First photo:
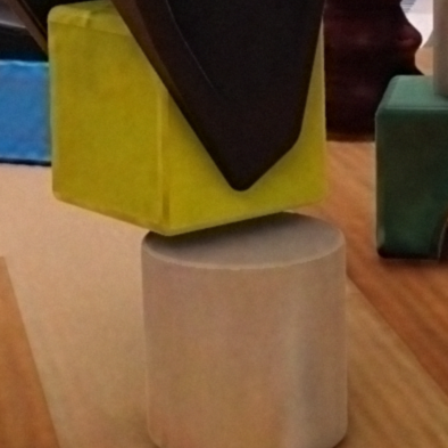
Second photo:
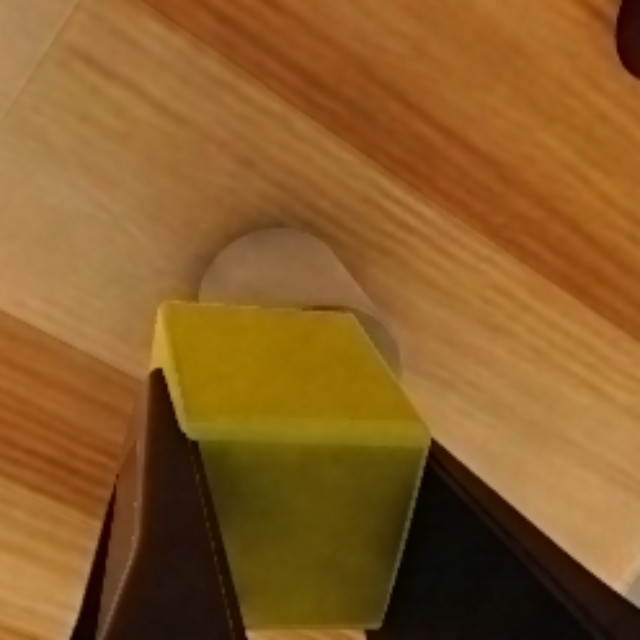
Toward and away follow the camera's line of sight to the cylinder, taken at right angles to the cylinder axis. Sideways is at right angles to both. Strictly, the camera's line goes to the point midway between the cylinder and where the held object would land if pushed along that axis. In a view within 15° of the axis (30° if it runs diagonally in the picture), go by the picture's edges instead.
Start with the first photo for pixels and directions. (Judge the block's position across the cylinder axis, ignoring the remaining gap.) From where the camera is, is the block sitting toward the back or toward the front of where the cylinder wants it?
back

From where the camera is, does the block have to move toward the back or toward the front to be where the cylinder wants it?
front

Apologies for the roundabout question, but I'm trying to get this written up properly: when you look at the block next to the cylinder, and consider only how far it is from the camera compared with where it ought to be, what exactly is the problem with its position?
It's too far from the camera

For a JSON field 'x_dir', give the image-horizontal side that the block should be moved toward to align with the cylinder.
right

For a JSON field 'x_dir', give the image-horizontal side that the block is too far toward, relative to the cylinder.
left
